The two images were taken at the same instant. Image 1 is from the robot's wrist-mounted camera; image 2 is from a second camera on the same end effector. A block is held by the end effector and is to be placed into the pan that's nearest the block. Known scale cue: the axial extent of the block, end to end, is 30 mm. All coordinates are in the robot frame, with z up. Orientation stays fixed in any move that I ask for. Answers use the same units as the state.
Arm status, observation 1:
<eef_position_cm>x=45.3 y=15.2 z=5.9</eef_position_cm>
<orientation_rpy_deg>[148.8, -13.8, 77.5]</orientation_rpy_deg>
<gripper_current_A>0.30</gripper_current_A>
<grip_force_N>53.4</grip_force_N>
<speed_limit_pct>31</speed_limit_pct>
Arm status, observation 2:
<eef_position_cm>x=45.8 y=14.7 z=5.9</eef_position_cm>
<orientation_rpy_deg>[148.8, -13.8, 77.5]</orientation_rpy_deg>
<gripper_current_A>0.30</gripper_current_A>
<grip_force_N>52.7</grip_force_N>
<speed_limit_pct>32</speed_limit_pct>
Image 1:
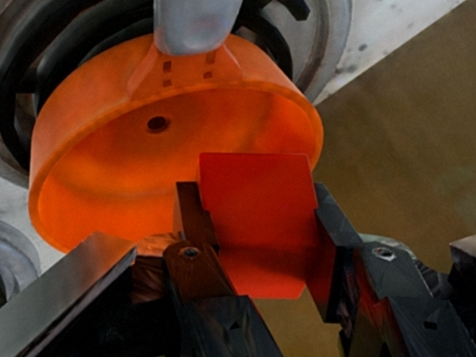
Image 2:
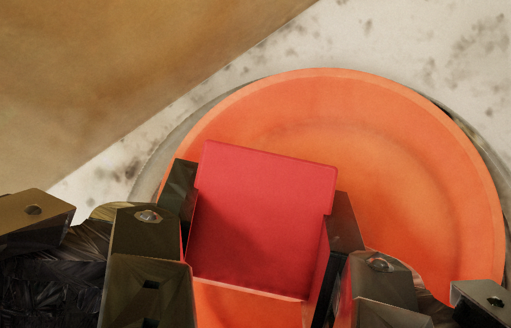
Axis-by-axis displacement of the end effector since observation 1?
x=0.5 y=-0.5 z=0.0
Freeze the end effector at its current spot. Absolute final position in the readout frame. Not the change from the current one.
x=45.8 y=14.7 z=5.9
